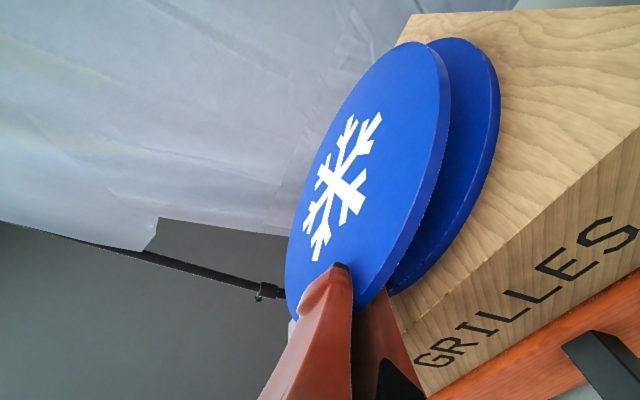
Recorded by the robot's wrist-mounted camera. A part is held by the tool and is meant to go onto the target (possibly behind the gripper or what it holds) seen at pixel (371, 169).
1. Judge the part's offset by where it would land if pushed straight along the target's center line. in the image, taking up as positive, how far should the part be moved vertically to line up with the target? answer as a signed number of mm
+14.5 mm

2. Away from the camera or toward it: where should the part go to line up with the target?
Away from it

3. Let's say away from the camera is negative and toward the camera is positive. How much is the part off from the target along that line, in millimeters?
+7.1 mm
